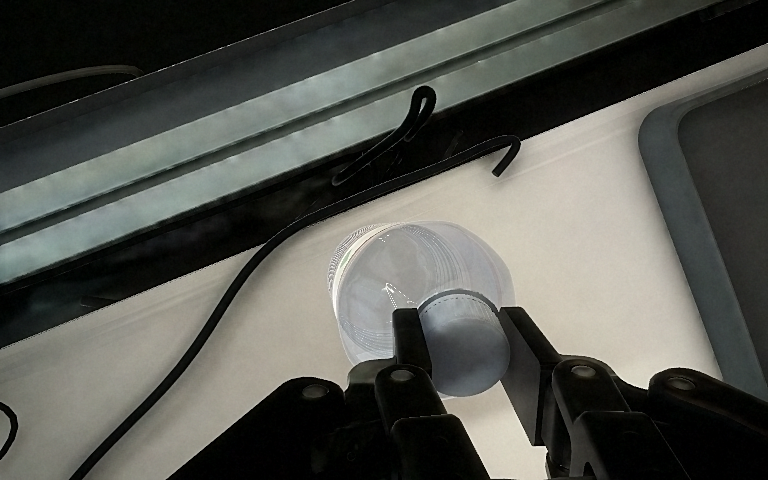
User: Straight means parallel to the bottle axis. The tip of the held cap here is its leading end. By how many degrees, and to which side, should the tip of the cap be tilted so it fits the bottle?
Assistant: 4° to the left

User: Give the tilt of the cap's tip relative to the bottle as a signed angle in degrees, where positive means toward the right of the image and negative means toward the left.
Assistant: +4°

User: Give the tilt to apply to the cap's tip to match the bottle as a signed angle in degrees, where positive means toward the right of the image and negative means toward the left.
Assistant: -4°

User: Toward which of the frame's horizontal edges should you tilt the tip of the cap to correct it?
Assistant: Toward the bottom edge
